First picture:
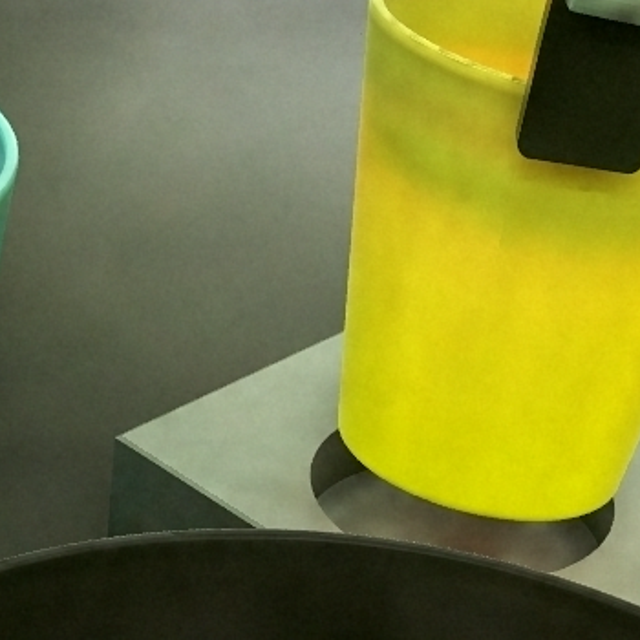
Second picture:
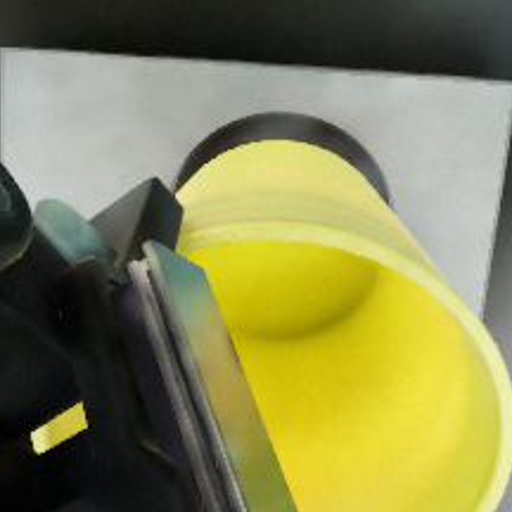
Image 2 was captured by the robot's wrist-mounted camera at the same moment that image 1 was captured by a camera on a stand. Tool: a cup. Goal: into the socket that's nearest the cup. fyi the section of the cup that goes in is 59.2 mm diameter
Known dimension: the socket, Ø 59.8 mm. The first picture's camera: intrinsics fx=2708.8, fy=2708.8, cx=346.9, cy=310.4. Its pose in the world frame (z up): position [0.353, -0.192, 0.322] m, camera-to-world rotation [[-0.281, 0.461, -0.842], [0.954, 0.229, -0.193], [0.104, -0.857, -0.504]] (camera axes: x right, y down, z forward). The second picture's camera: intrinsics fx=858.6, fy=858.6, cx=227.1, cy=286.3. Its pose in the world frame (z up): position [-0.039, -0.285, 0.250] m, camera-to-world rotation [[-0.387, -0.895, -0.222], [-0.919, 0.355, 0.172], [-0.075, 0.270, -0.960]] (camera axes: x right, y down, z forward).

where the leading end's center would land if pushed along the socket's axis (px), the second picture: (277,238)

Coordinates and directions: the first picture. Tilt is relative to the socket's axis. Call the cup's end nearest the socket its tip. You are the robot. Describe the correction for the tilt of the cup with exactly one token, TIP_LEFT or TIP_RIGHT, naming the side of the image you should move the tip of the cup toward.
TIP_RIGHT

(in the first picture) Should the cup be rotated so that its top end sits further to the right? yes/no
no
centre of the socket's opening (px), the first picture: (462,488)
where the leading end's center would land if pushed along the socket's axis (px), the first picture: (472,482)

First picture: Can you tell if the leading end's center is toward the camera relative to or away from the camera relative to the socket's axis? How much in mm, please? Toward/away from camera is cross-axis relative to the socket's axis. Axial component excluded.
away, 2.5 mm
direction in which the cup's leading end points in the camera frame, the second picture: [0.06, -0.43, 0.90]
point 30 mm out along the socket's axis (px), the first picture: (482,356)
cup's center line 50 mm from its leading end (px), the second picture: (275,339)
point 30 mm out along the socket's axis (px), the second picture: (276,254)
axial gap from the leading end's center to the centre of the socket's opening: 6.2 mm

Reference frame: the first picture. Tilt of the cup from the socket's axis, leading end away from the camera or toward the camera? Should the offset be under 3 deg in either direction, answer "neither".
toward

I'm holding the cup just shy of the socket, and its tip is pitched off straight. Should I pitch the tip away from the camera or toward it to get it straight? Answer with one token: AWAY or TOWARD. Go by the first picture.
AWAY
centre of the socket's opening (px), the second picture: (278,227)
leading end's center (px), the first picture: (476,456)
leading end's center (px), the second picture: (277,244)
